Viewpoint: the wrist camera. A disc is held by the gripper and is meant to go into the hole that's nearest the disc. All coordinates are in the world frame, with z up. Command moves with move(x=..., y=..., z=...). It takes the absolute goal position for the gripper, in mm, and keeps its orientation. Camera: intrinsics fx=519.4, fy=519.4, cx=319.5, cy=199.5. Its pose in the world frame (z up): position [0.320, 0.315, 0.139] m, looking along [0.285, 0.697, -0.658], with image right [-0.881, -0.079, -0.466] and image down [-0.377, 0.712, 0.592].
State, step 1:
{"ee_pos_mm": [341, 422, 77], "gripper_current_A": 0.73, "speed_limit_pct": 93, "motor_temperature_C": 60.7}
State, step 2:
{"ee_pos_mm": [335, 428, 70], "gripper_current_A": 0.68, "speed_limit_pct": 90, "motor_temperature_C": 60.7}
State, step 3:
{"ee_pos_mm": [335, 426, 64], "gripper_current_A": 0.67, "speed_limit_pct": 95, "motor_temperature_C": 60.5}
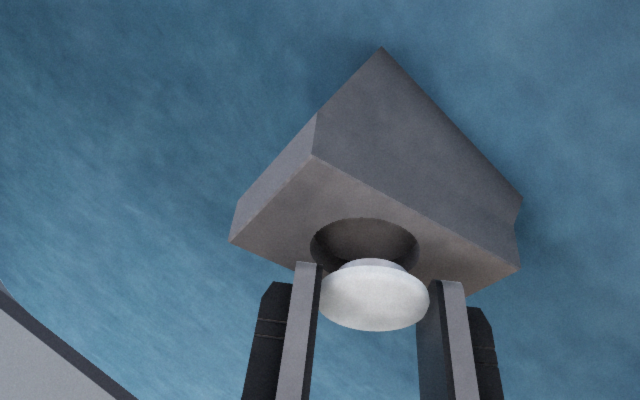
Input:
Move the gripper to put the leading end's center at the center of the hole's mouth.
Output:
move(x=341, y=427, z=56)
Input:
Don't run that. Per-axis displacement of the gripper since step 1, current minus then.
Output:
[-6, 4, -13]
